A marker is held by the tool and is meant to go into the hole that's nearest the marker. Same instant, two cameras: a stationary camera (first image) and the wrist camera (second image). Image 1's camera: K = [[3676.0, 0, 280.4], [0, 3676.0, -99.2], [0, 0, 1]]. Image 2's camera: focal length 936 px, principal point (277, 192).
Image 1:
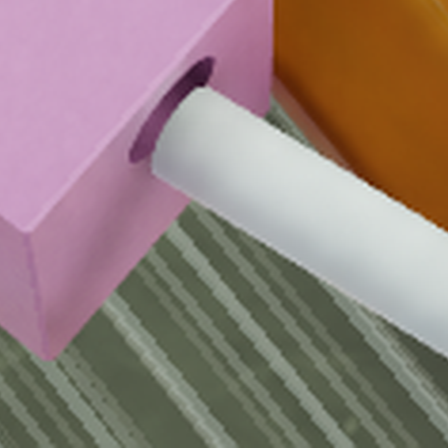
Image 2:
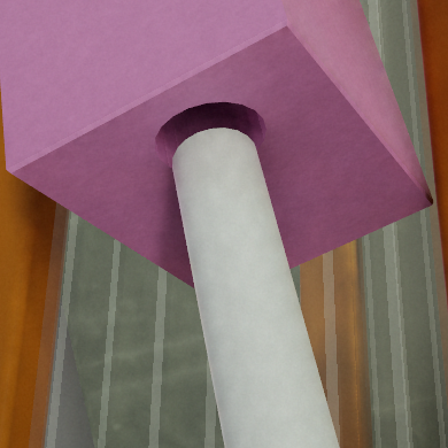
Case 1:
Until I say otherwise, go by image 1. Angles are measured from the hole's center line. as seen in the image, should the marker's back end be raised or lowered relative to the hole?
it should be lowered.
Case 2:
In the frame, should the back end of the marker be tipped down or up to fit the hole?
down
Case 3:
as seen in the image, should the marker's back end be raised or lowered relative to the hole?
it should be lowered.
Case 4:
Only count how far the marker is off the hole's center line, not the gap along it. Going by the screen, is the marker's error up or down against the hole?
The error is down on the screen.
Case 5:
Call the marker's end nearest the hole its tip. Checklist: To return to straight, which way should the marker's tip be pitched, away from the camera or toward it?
The tip should be pitched 7° toward the camera.
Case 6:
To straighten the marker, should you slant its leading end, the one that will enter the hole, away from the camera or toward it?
toward
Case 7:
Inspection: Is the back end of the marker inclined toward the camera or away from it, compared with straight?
The back end is inclined 7° toward the camera.
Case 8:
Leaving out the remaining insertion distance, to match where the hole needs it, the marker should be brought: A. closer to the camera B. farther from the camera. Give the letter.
A
